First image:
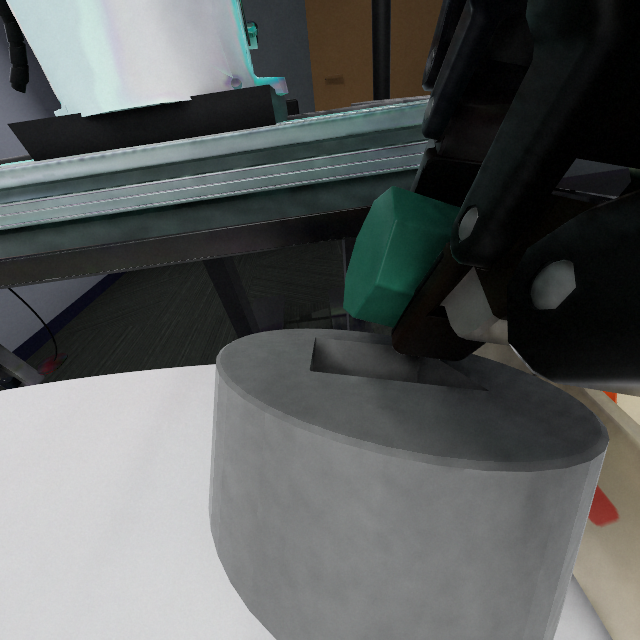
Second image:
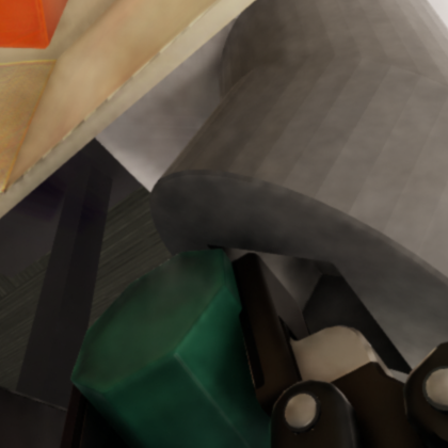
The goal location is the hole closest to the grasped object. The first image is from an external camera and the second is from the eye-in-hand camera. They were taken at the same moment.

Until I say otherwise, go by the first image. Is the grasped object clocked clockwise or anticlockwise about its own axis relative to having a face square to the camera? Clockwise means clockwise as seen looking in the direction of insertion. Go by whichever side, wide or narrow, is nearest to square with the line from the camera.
Anticlockwise
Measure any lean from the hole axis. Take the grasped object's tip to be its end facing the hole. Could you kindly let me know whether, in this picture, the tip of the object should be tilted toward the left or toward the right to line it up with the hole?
The tip should be tilted toward the right.
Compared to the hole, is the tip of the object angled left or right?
Left.
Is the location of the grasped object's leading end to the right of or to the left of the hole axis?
Right
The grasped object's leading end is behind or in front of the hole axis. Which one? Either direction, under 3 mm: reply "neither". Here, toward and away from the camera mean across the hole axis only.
Behind
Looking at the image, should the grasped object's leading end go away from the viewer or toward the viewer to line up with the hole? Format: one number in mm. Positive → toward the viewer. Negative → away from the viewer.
9
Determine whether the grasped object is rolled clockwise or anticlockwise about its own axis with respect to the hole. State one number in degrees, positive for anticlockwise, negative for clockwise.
7
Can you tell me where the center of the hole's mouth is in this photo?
(380,357)
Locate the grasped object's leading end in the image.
(403,327)
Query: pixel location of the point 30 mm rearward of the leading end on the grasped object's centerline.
(434,235)
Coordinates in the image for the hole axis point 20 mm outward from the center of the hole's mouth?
(389,291)
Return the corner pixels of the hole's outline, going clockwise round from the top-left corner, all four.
(315,337), (423,349), (489,391), (307,371)
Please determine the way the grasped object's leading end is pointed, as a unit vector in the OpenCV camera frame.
[-0.26, 0.95, 0.18]
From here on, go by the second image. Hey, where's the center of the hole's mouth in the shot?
(306,306)
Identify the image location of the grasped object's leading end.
(247,312)
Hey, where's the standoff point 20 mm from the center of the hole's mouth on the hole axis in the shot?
(265,383)
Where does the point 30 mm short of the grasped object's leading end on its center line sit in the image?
(168,425)
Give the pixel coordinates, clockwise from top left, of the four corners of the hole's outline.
(205,243), (332,262), (420,378), (288,336)
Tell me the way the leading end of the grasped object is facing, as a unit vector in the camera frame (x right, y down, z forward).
[0.59, -0.56, 0.57]
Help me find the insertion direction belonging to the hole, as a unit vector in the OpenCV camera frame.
[0.54, -0.69, 0.48]
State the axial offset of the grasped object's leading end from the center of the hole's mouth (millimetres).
9 mm
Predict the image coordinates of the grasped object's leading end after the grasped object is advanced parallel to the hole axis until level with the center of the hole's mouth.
(266,281)
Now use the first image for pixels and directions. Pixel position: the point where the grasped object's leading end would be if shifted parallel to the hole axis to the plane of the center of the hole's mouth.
(399,354)
